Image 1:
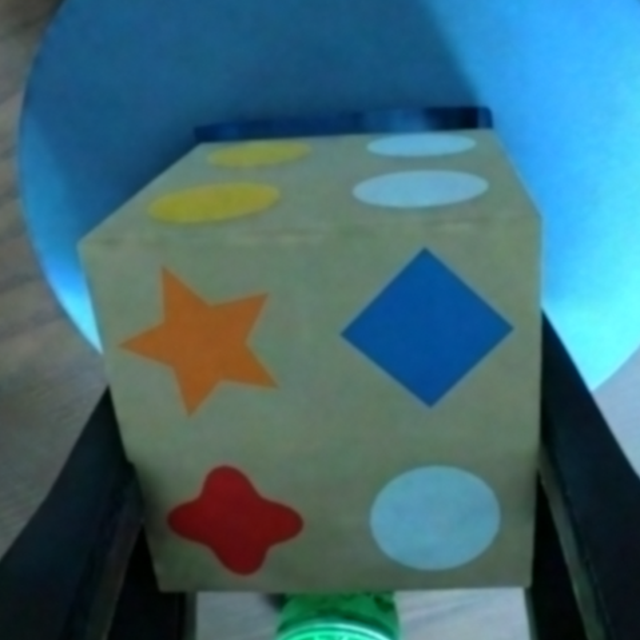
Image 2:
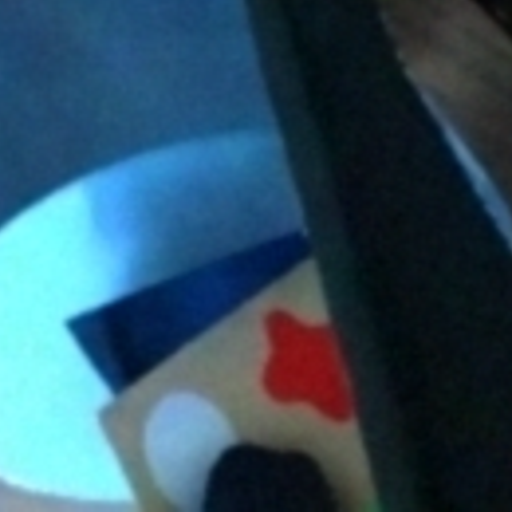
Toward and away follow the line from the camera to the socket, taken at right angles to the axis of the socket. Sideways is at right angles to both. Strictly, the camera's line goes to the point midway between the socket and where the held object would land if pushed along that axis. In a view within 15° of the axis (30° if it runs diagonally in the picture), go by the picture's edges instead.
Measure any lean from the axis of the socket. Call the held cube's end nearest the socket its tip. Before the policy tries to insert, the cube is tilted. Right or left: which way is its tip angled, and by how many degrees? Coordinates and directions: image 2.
Left, 13 degrees
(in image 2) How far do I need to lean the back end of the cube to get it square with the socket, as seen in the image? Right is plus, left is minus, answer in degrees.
-13°
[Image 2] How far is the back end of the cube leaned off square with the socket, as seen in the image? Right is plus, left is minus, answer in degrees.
13°
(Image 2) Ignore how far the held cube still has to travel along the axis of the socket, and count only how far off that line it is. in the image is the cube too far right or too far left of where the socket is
too far left
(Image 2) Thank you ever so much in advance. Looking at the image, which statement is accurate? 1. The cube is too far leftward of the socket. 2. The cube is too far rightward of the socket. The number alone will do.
1
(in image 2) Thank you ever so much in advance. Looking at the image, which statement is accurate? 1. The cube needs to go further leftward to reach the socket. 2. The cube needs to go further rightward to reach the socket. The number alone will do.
2
